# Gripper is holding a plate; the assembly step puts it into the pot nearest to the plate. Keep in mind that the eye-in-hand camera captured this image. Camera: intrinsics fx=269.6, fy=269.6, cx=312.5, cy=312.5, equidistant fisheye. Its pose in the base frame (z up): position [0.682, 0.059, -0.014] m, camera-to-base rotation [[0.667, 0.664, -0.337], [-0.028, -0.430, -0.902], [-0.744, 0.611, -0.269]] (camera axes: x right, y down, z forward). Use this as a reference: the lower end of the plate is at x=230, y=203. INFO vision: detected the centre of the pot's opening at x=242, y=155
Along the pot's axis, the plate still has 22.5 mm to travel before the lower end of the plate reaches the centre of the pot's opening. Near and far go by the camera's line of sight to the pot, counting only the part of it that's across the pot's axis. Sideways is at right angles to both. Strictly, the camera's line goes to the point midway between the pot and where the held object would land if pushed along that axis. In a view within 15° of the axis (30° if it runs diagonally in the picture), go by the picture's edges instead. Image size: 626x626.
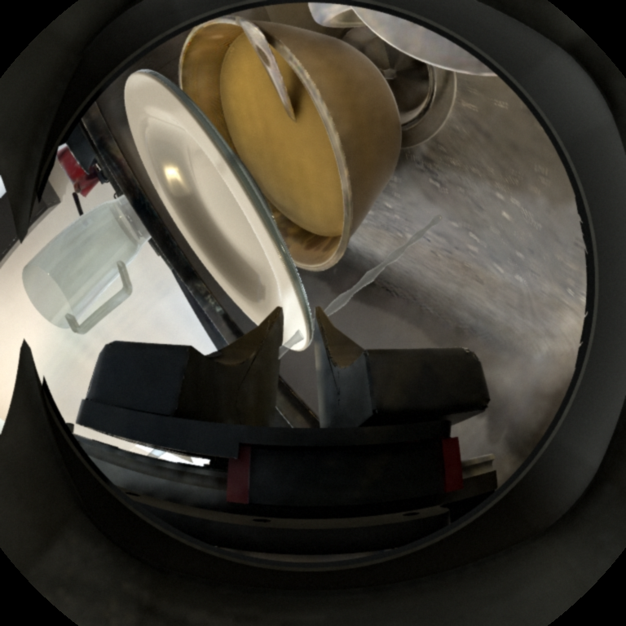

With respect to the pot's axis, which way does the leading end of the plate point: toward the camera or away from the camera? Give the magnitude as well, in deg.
away, 2.9°
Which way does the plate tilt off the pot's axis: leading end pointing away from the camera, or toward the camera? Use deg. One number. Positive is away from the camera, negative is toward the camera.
2.9
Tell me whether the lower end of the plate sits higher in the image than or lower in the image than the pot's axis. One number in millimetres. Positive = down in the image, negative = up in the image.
26.8
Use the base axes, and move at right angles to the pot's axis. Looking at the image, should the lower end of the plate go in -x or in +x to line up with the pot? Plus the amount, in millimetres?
-x, 10.8 mm
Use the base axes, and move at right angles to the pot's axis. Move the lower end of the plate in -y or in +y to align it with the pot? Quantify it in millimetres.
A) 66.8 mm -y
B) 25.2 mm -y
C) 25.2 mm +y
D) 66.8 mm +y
C
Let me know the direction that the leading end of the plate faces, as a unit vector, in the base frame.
[-0.04, -0.03, -1.00]
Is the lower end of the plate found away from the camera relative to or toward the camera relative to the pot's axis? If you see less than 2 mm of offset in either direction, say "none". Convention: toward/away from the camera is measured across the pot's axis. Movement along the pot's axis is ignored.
away
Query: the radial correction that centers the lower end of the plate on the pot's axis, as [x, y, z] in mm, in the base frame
[-10.8, 25.2, 0.0]
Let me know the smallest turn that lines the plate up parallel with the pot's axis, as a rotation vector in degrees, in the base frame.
[2, -2, 0]
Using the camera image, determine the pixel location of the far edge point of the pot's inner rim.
x=214, y=177
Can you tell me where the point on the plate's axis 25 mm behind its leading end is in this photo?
x=201, y=222
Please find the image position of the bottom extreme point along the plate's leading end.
x=269, y=269
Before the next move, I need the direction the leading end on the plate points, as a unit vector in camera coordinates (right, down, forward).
[0.72, -0.63, 0.31]
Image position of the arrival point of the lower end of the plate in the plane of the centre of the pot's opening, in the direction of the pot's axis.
x=256, y=188
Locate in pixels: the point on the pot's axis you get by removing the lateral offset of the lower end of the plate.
x=214, y=170
